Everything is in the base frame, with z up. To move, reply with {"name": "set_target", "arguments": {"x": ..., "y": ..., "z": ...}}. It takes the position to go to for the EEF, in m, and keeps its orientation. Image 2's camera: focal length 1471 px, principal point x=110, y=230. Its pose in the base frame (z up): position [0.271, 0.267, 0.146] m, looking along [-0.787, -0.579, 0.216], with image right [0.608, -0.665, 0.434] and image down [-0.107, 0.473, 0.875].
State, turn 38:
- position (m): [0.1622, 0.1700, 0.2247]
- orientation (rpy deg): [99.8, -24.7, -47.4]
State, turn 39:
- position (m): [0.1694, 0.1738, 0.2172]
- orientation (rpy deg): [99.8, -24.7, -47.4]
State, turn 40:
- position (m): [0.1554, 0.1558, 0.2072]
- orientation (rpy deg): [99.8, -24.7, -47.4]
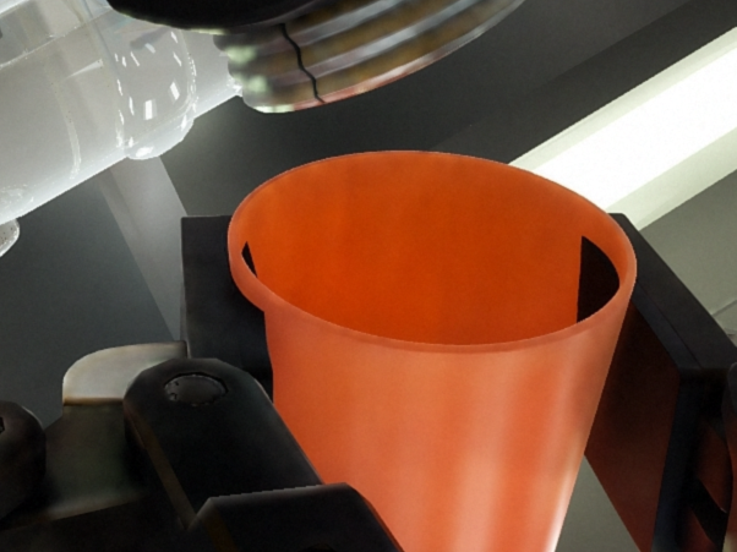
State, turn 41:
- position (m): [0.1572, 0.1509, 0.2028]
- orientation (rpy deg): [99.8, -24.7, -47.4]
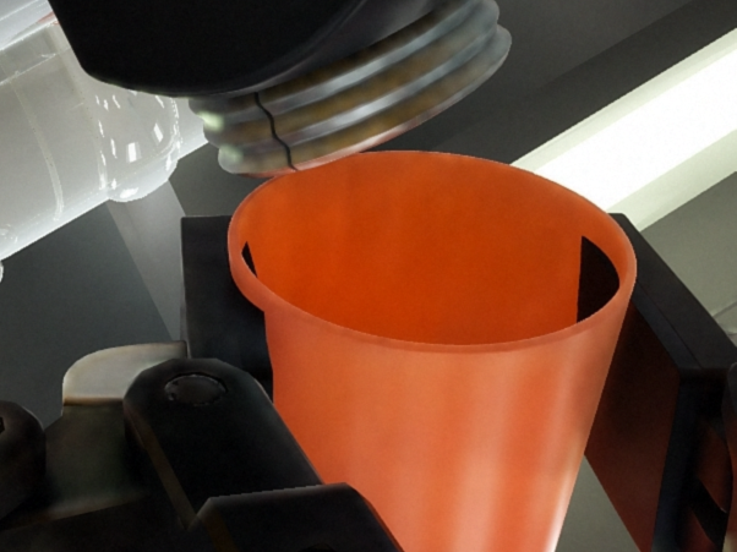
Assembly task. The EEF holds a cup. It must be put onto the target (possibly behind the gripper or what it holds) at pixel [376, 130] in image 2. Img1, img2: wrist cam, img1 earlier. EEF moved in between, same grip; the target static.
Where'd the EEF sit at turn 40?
[0.1554, 0.1558, 0.2072]

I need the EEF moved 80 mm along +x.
{"name": "set_target", "arguments": {"x": 0.2372, "y": 0.1509, "z": 0.2028}}

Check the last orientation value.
[99.8, -24.7, -47.4]

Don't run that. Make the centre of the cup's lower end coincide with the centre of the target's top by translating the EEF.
{"name": "set_target", "arguments": {"x": 0.1568, "y": 0.1514, "z": 0.1907}}
